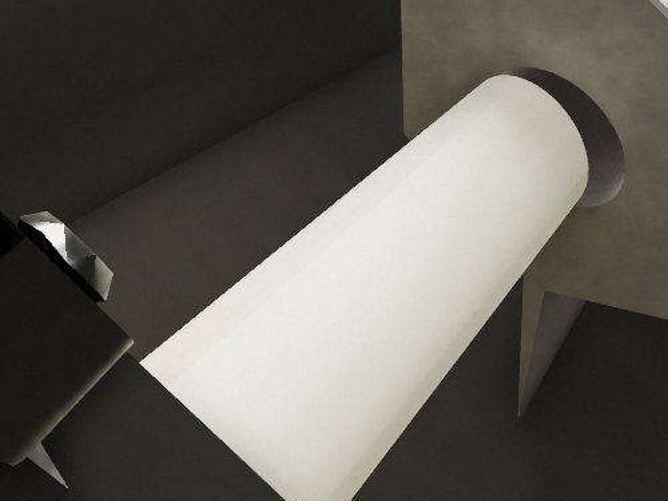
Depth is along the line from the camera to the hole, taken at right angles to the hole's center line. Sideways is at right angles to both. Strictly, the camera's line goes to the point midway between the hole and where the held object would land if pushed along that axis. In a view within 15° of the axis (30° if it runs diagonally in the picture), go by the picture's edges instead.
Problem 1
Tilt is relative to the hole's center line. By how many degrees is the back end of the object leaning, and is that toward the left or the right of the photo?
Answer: 2°, toward the left.
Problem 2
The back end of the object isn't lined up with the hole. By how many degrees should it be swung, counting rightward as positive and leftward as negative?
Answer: +2°
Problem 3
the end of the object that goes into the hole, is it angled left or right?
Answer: right
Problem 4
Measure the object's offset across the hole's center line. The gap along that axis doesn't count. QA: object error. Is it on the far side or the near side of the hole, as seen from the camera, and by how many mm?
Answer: Near side, 1 mm
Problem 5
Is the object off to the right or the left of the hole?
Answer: It's off to the left.
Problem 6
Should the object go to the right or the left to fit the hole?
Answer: It should go to the right.
